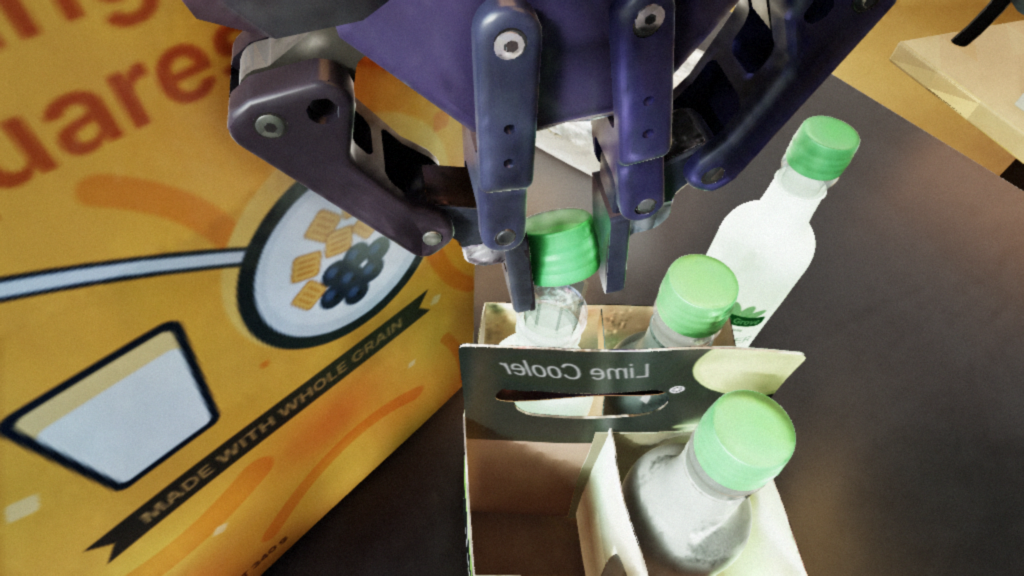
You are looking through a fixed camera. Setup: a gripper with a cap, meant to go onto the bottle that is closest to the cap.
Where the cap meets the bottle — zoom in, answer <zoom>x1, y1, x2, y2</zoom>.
<zoom>510, 210, 640, 340</zoom>
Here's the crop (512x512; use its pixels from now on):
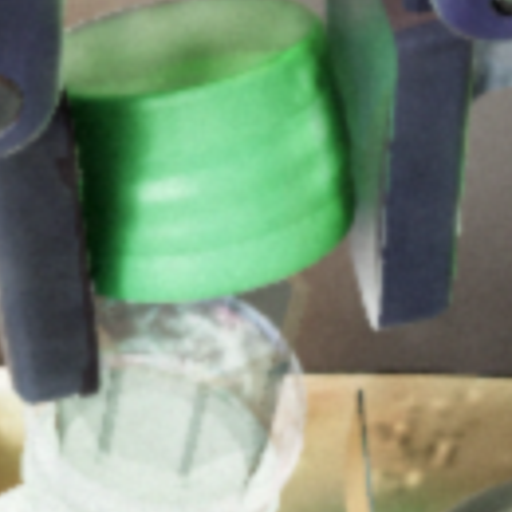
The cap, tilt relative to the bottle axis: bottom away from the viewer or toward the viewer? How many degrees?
26° toward
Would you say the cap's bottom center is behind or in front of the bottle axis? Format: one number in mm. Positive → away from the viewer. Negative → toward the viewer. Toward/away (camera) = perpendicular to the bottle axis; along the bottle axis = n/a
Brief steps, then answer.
Bottom at (206, 239), bottle at (187, 292)
Gap along the axis ≈ 7.4 mm
Pushed straight on, it lands at (194, 294)
Its miss has a component of 0.1 px toward the viewer
Scale that way ≈ 9.21 px/mm
Offset = 0.1 / 9.21 = 0.0 mm
Answer: 0.0
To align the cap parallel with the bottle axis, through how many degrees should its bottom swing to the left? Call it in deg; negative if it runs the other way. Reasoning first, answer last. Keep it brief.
Bottom at (206, 239)
10 mm back along its center line: (186, 127)
If it were straight, that would be at (222, 160)
The difference has a component of 42.7 px to the left
At about 12.54 px/mm, that's 42.7 / 12.54 = 3.4 mm
Its back end leans asin(3.4 / 10) = 20° that way, so its bottom points to the right
Answer: 20
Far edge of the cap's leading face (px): (241, 178)
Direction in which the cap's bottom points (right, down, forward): [0.20, 0.90, 0.40]
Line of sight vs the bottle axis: 38°
